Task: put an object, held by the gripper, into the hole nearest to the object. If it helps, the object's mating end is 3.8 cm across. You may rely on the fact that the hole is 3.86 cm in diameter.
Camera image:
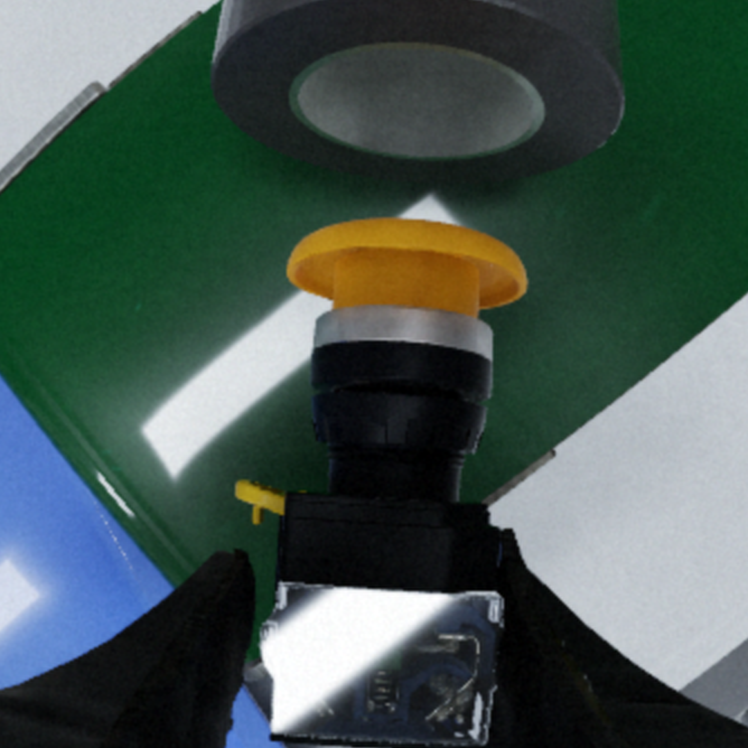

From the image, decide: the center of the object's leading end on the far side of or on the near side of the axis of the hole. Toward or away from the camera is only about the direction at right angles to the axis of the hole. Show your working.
Leading end at [408, 250], hole at [416, 110]
Gap along the axis ≈ 23.8 mm
Pushed straight in, it lands at [416, 119]
Its miss has a component of 9.5 px to the far side
Scale that way ≈ 2.66 px/mm
Offset = 9.5 / 2.66 = 3.6 mm
=> Far side
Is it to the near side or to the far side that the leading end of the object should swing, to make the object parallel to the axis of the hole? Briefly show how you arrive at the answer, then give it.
Leading end at [408, 250]
50 mm back along its center line: [388, 566]
If it were straight, that would be at [382, 563]
The difference has a component of 2.6 px to the near side
At about 1.07 px/mm, that's 2.6 / 1.07 = 2.4 mm
Its tail end leans asin(2.4 / 50) = 3° that way, so its leading end points to the far side
=> Near side
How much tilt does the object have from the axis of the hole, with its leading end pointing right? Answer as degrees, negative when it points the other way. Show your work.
Leading end at [408, 250]
50 mm back along its center line: [388, 566]
If it were straight, that would be at [382, 563]
The difference has a component of 6.0 px right
At about 6.41 px/mm, that's 6.0 / 6.41 = 0.9 mm
Its tail end leans asin(0.9 / 50) = 1° that way, so its leading end points left
=> -1
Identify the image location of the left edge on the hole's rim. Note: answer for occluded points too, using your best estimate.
[299, 104]
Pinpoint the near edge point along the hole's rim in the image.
[419, 48]
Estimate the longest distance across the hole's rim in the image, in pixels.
237
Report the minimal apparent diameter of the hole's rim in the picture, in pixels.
107
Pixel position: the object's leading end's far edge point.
[405, 281]
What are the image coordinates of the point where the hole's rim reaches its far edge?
[413, 156]
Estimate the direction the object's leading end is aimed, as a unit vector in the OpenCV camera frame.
[0.07, -1.00, 0.03]
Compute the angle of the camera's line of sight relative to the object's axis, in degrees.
71
